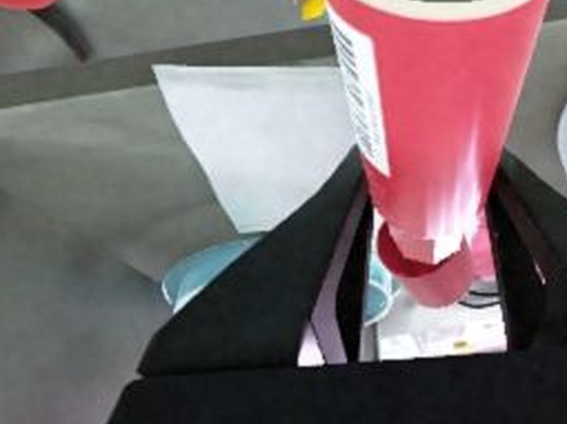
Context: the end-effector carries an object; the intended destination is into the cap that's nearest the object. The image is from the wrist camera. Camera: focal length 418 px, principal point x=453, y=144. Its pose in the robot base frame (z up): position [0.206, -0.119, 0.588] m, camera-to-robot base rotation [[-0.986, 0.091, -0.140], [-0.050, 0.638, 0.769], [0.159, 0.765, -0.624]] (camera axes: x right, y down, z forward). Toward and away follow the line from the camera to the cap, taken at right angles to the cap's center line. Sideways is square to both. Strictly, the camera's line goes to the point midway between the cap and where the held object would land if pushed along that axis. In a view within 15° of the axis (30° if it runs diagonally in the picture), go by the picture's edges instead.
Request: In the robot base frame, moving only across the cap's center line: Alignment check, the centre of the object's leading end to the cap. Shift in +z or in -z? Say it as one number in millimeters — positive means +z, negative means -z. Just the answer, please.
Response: -1.1
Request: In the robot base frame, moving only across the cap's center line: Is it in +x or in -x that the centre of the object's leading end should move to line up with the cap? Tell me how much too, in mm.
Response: 5.3 mm +x
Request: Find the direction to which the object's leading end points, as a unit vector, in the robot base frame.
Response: [-0.01, 0.99, -0.13]
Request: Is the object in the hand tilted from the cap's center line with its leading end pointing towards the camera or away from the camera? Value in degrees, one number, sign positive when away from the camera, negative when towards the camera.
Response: 14
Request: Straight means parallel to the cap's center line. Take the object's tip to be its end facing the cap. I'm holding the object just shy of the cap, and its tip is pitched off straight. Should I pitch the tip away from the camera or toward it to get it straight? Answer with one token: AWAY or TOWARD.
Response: TOWARD
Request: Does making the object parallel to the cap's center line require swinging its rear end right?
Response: No
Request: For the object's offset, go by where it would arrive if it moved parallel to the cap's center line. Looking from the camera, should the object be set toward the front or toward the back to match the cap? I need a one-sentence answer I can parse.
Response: It should be set toward the back.
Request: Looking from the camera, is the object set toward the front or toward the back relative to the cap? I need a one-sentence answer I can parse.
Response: It is set toward the front.
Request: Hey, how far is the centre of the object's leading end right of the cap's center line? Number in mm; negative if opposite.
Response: 4.8
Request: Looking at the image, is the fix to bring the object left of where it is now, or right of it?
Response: The fix is to bring it left.
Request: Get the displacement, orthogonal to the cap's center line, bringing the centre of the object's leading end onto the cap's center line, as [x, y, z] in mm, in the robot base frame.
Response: [5.3, 1.4, -1.1]
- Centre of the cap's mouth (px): x=417, y=234
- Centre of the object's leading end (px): x=428, y=227
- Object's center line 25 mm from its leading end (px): x=429, y=198
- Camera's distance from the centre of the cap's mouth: 16.6 cm
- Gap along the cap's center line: 5.4 mm
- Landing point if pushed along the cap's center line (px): x=431, y=233
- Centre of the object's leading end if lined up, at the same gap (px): x=413, y=228
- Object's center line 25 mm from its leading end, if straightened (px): x=408, y=191
